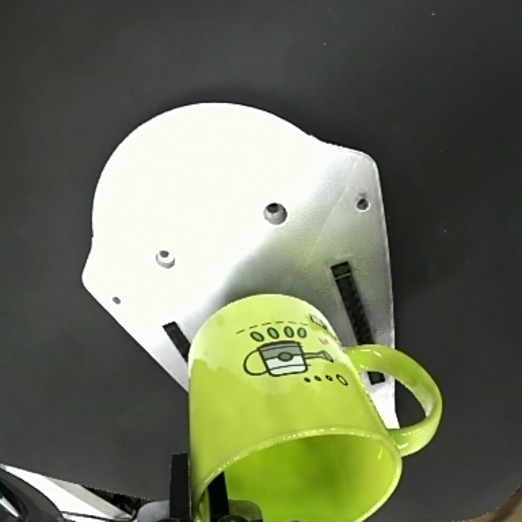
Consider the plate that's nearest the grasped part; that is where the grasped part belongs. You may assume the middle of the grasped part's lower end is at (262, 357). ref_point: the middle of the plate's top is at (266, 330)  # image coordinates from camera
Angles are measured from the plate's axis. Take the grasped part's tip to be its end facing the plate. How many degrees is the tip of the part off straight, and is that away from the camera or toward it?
4°, away from the camera

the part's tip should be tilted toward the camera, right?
yes

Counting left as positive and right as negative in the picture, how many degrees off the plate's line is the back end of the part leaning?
-13°

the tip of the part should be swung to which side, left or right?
right

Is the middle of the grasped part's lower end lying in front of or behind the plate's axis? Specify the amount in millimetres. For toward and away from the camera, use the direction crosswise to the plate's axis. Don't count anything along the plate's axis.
1.5 mm in front
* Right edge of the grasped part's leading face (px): (331, 353)
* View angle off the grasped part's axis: 38 degrees
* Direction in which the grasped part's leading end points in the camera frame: [-0.03, -0.53, 0.85]
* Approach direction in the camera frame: [0.19, -0.58, 0.79]
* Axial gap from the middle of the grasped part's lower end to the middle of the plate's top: 27.8 mm
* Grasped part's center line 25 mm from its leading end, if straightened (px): (259, 388)
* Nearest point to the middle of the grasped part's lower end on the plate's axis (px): (264, 360)
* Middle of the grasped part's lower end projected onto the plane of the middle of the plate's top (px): (264, 328)
